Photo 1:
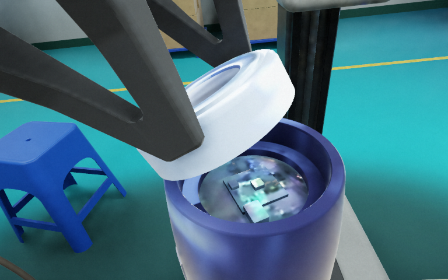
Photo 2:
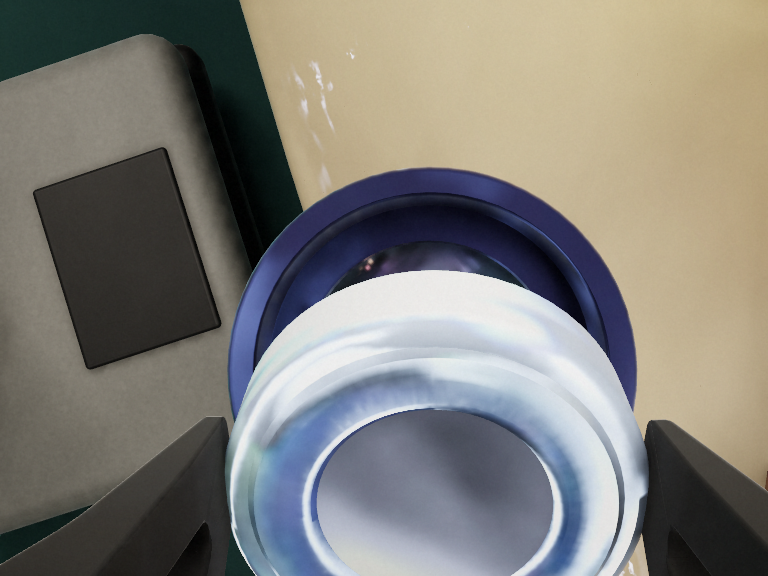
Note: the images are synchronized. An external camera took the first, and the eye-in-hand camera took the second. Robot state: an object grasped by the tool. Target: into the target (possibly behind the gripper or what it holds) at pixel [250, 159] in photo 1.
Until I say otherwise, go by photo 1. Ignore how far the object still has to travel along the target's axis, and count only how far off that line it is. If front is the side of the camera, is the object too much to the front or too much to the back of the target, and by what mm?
Too much to the back, 3.0 mm.

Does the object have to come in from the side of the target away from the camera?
Yes

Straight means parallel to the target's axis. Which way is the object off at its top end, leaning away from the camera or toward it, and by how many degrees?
Away from the camera, 9°

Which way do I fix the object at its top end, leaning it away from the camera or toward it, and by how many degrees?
Toward the camera, 9°

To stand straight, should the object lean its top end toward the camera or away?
toward

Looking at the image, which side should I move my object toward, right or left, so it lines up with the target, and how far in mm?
Right, 10.4 mm

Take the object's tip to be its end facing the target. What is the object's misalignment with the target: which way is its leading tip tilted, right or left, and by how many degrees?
Right, 26 degrees

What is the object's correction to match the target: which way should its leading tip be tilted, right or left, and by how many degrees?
Left, 26 degrees

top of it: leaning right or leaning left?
left
